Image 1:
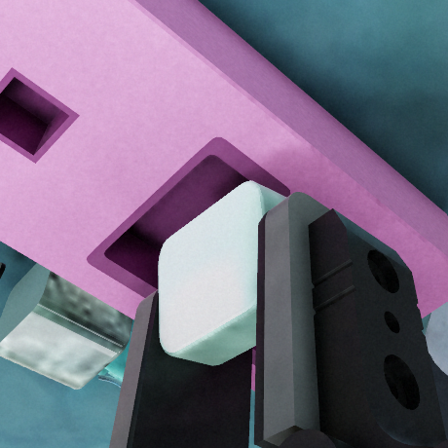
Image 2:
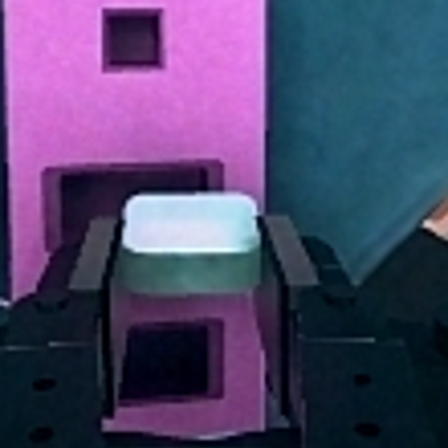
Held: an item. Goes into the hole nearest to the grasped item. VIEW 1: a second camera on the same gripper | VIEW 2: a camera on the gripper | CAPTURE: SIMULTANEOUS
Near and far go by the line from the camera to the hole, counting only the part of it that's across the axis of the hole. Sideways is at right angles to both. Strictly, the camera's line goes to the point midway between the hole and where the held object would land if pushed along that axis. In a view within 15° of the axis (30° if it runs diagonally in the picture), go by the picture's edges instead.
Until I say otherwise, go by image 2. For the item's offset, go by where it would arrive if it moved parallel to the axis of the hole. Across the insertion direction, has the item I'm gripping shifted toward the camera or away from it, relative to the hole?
It has shifted away from the camera.

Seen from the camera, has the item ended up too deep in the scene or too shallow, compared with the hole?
Too deep

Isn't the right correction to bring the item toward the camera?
Yes

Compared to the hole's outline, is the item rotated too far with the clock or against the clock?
against

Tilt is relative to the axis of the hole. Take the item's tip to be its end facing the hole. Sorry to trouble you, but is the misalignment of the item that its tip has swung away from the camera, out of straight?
No

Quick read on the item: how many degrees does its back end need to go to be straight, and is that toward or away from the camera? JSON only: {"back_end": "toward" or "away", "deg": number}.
{"back_end": "toward", "deg": 8.1}

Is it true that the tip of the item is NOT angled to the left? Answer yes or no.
yes

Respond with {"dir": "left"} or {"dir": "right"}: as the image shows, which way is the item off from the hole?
{"dir": "right"}

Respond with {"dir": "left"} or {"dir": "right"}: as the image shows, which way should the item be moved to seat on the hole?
{"dir": "left"}

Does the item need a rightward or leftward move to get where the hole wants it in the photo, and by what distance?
Leftward, 9.3 mm
